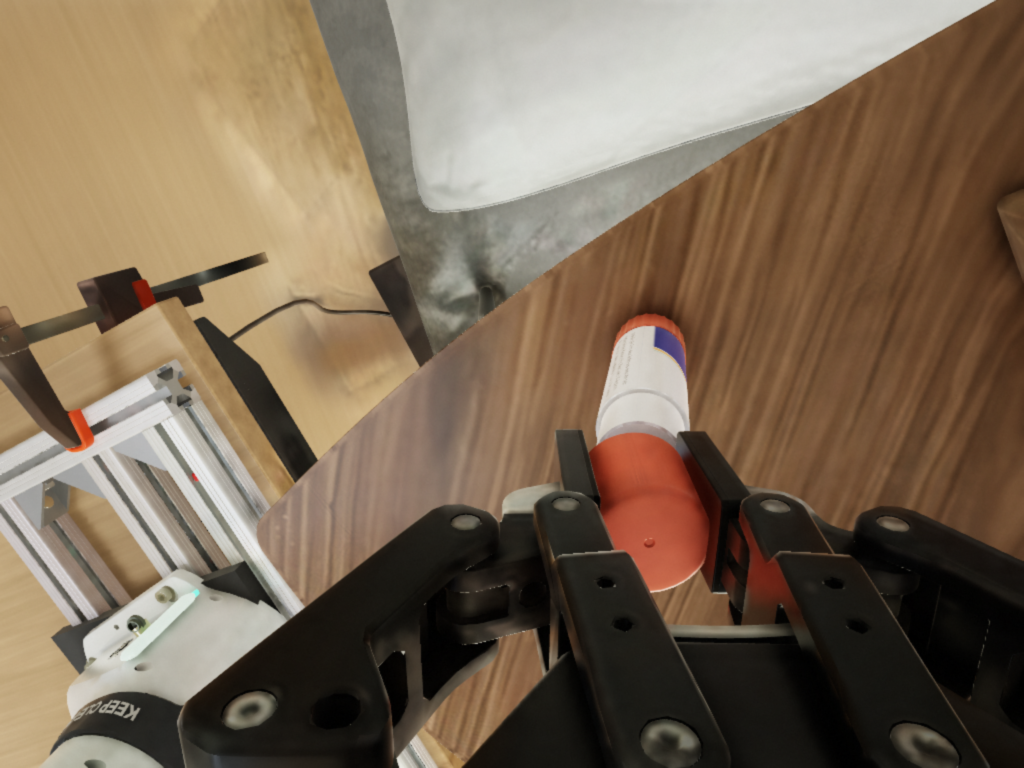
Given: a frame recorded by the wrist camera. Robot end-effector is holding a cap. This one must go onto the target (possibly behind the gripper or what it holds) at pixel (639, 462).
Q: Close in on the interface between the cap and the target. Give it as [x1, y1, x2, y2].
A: [530, 400, 730, 600]
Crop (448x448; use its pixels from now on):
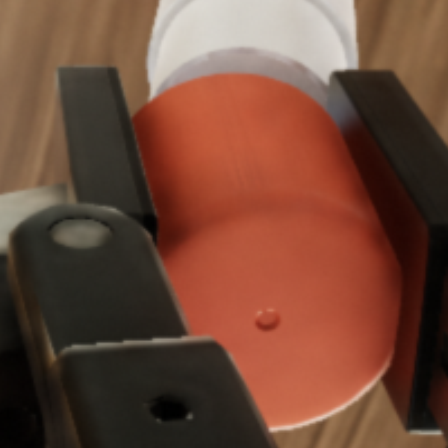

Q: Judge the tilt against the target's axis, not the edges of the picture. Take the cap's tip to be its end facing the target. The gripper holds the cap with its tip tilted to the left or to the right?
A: The tip is tilted to the left.

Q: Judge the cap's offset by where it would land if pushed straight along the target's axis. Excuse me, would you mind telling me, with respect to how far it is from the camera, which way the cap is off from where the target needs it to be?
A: Too far from the camera

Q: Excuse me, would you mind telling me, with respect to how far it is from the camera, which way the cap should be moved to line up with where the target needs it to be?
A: Nearer the camera
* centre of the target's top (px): [244, 140]
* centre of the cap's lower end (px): [226, 182]
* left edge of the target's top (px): [142, 129]
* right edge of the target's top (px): [349, 151]
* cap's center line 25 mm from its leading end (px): [266, 315]
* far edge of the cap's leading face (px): [217, 286]
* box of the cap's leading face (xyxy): [104, 72, 350, 285]
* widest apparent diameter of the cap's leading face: 246 px
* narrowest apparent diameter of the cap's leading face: 212 px
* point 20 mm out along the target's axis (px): [237, 230]
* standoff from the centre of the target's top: 0.8 cm
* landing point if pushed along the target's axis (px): [230, 147]
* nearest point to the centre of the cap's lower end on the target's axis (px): [241, 175]
